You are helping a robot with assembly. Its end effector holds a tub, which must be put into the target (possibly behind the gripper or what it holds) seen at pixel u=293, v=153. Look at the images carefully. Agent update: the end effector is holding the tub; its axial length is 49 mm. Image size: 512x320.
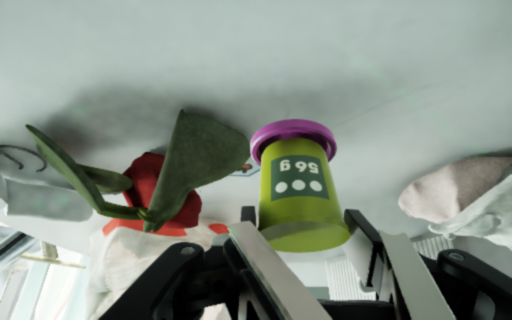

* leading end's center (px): x=293, y=156
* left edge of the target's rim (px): x=256, y=155
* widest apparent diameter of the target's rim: 73 px
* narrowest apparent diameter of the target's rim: 38 px
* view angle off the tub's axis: 57 degrees
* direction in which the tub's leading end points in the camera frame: [0.01, -0.84, 0.54]
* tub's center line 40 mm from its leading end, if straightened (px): x=295, y=222
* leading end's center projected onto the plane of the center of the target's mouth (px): x=293, y=154
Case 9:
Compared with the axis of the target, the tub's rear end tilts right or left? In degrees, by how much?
right, 1 degree
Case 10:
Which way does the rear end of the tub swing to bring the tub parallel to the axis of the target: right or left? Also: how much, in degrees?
left, 1 degree
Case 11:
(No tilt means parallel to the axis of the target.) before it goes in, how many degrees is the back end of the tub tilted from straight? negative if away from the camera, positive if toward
+2°
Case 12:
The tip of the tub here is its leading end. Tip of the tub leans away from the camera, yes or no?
Yes
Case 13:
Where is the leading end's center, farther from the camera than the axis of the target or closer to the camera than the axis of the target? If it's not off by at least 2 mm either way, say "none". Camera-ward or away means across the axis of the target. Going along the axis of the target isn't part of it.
none
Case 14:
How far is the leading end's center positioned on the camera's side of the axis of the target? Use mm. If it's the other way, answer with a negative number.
-0.3
